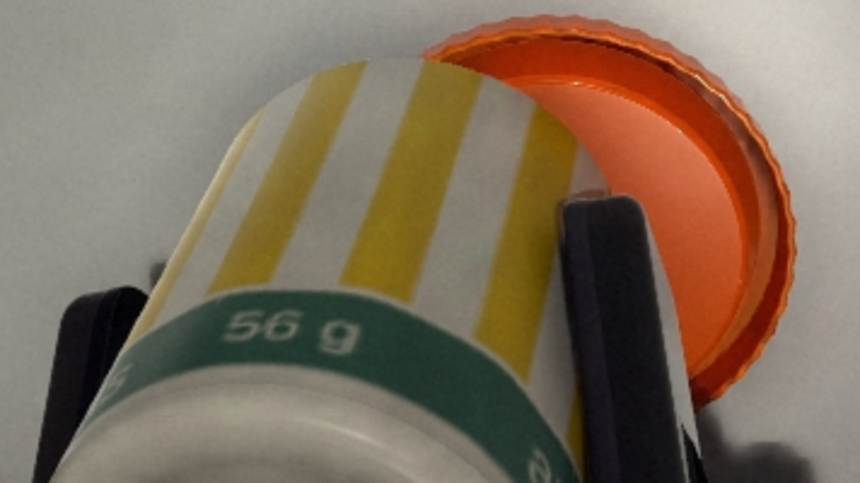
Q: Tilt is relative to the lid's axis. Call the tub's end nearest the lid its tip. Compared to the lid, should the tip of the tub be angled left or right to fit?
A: Left.
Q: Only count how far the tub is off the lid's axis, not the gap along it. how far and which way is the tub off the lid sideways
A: 14.9 mm left
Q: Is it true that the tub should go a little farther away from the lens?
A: No
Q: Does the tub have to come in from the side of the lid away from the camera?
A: Yes
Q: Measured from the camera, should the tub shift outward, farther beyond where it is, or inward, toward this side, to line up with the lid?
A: Inward
